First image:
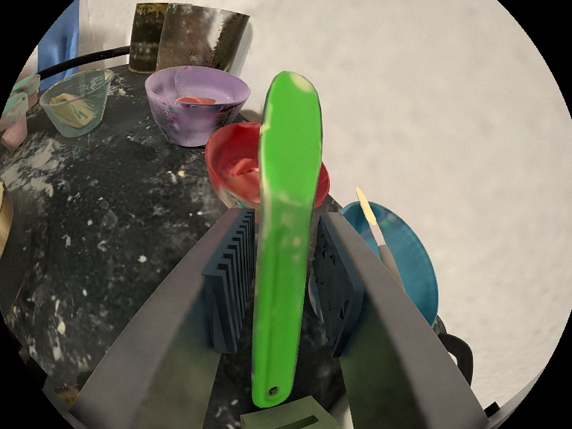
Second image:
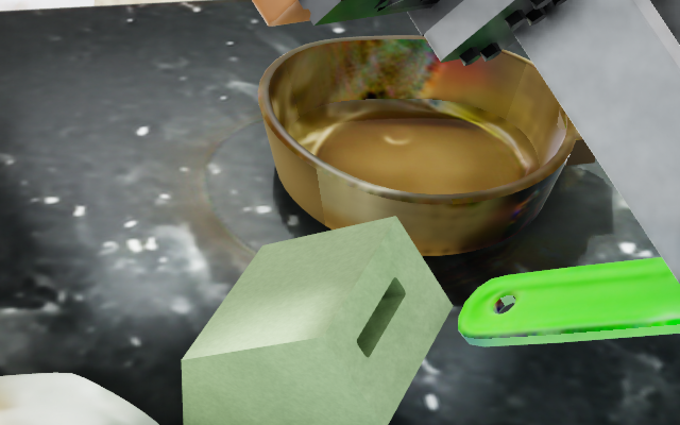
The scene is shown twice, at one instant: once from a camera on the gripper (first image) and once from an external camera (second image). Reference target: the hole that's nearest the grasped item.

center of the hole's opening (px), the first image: (297, 425)
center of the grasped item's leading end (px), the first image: (272, 404)
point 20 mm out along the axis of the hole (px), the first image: (302, 402)
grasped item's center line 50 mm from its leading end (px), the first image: (279, 315)
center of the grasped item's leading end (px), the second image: (463, 313)
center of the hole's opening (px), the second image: (381, 316)
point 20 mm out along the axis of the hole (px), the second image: (454, 304)
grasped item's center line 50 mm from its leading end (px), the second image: (667, 294)
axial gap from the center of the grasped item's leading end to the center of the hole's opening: 12.6 mm
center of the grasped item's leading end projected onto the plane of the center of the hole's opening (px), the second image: (418, 321)
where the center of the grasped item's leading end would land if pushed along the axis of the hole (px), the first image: (270, 418)
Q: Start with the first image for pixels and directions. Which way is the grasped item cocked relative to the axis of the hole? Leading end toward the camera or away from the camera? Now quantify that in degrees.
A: toward, 3.4 degrees
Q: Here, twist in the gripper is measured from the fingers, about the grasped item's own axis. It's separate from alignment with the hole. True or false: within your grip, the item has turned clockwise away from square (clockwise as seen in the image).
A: False
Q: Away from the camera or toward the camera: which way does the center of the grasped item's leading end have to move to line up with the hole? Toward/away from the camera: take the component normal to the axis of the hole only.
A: toward
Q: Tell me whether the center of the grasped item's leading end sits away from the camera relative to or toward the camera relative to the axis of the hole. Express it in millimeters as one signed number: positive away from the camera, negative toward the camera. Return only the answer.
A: 2.9
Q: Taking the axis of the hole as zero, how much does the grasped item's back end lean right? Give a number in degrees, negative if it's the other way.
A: -0.3
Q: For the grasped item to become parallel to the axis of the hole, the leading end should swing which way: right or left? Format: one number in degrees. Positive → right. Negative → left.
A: -0.3
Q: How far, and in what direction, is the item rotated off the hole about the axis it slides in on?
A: 5.4 degrees counterclockwise
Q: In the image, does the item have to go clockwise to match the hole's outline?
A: Yes.
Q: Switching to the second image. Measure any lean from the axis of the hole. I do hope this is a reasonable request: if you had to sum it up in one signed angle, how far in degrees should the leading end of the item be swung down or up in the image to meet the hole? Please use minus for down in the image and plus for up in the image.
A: -3.4°
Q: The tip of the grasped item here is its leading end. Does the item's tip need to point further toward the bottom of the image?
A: Yes
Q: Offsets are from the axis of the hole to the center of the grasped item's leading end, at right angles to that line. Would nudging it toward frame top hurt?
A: No
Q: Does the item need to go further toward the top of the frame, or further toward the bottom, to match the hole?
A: Further toward the top
